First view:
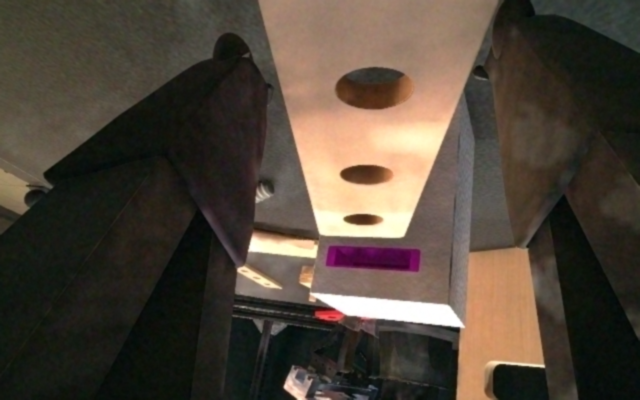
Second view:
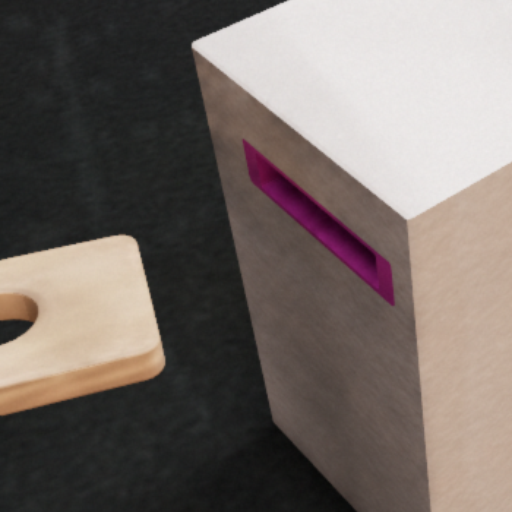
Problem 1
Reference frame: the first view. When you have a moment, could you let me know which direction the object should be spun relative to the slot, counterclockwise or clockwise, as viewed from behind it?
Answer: Clockwise
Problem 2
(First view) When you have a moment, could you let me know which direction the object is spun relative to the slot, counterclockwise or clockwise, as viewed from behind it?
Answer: Counterclockwise
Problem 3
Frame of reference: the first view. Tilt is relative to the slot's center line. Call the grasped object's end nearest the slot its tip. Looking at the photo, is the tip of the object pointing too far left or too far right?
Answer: It's pointing too far left.
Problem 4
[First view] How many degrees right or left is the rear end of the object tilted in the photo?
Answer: 18.5° right.
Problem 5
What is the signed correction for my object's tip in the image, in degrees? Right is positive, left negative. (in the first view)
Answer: 18.5°
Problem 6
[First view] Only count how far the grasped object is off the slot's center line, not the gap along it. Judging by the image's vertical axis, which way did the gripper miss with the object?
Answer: Up
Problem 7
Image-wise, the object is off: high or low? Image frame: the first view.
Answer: High
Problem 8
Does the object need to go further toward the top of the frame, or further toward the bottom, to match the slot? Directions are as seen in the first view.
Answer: Further toward the bottom
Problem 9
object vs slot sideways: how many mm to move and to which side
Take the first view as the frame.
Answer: 4.4 mm, left
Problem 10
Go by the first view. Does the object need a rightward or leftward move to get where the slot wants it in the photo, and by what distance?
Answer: Leftward, 4.4 mm
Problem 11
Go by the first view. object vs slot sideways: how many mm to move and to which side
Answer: 4.4 mm, left
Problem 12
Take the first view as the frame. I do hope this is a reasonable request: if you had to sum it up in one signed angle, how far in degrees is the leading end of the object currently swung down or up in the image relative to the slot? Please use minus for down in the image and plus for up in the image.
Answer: +6.6°
